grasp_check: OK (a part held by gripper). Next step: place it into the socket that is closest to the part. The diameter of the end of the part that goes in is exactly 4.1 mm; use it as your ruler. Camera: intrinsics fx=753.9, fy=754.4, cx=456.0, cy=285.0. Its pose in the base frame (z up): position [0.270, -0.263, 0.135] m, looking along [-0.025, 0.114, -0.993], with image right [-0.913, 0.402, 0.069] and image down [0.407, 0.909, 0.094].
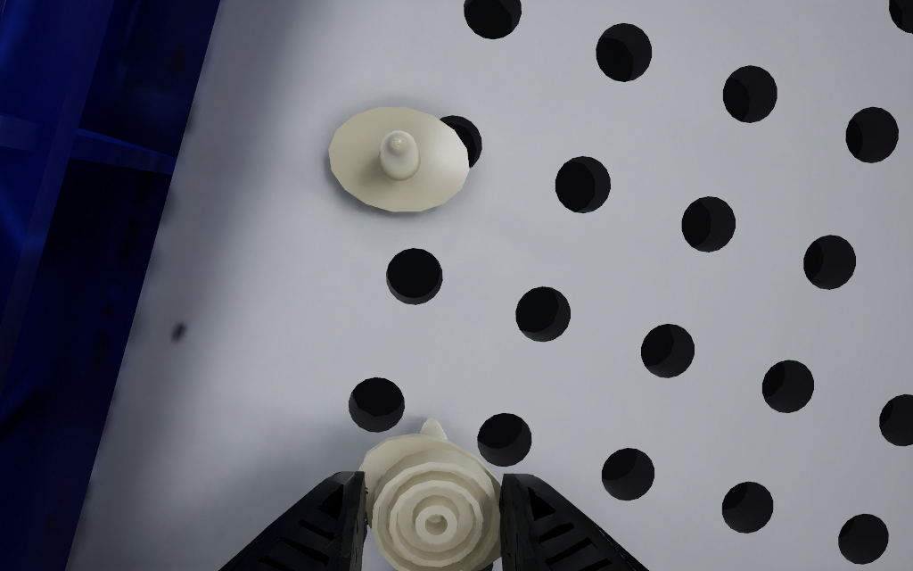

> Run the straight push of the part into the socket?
No. Swing the part's back end 5° toward the top of the picture, pivoting on its leading end. Shift the part 9.8 mm left. Then slide it straight in.

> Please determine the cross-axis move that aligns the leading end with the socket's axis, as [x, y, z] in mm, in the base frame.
[8.2, -5.7, 0.0]

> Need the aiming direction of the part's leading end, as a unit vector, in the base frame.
[-0.05, -0.08, -1.00]

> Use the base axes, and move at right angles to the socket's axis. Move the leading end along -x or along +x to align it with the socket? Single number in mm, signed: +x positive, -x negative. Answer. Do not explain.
8.2

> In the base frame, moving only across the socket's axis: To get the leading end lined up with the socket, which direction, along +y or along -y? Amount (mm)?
-y, 5.7 mm
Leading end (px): (431, 417)
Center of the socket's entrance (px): (376, 404)
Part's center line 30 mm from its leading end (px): (434, 494)
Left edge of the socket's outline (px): (348, 405)
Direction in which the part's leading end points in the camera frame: [-0.05, -0.19, 0.98]
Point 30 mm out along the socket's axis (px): (369, 457)
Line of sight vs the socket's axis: 15°

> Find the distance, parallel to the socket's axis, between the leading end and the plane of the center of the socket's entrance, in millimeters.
Hard to tell when looking along the axis: probably 0 to 8 mm. A side view would settle it.
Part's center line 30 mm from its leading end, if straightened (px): (438, 475)
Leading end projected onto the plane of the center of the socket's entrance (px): (430, 414)
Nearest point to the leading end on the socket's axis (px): (376, 408)
